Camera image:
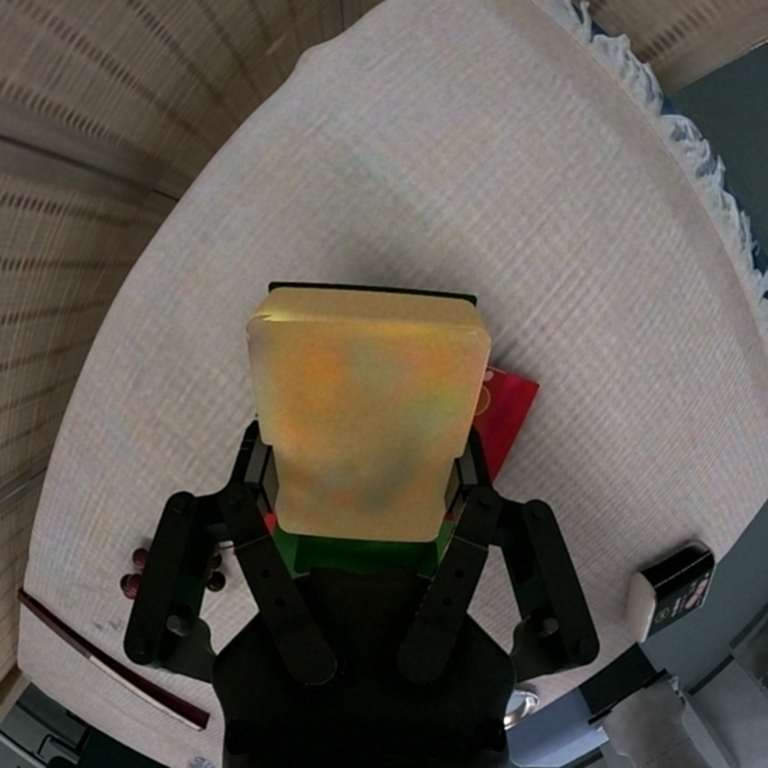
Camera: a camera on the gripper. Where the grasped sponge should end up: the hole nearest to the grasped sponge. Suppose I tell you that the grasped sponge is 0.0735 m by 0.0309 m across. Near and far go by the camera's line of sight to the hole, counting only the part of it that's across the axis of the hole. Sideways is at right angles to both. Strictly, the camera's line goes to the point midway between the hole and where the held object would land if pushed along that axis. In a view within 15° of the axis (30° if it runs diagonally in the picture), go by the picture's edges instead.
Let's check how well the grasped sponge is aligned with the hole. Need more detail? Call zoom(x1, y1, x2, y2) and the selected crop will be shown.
zoom(20, 170, 490, 640)
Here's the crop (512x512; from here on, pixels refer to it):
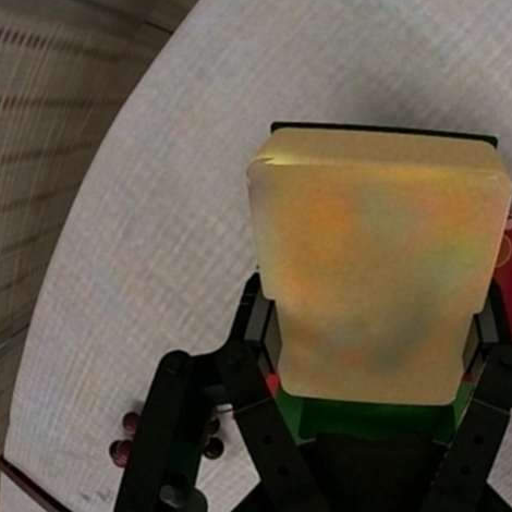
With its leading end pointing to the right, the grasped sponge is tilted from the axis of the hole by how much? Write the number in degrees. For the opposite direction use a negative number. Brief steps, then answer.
Leading end at x=369, y=375
50 mm back along its center line: x=373, y=294
If it were straight, that would be at x=406, y=299
The difference has a component of 30.9 px to the left
At about 2.73 px/mm, that's 30.9 / 2.73 = 11.3 mm
Its back end leans asin(11.3 / 50) = 13° that way, so its leading end points to the right
=> 13
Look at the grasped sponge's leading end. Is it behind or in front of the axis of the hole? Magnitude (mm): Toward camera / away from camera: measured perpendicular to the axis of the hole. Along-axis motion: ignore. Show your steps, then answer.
Leading end at x=369, y=375, hole at x=382, y=422
Gap along the axis ≈ 19.6 mm
Pushed straight in, it lands at x=358, y=397
Its miss has a component of 10.9 px away from the viewer
Scale that way ≈ 1.71 px/mm
Offset = 10.9 / 1.71 = 6.4 mm
=> 6.4 mm behind
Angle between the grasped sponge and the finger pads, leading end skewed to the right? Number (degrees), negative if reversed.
0
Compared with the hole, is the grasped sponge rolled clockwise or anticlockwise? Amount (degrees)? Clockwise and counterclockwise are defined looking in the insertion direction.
1° clockwise
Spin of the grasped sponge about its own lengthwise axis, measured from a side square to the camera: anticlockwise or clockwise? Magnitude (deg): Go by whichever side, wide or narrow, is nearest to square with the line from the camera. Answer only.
1° clockwise
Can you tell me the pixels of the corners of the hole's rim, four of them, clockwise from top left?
x=307, y=378, x=453, y=405, x=459, y=462, x=297, y=438
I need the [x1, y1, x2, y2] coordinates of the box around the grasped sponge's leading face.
[288, 344, 449, 407]
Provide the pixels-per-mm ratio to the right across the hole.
2.1
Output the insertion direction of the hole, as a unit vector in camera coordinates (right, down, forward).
[-0.31, 0.79, 0.53]
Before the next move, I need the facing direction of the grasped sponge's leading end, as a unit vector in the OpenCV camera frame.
[-0.07, 0.83, 0.56]
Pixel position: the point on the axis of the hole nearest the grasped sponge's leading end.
x=395, y=402
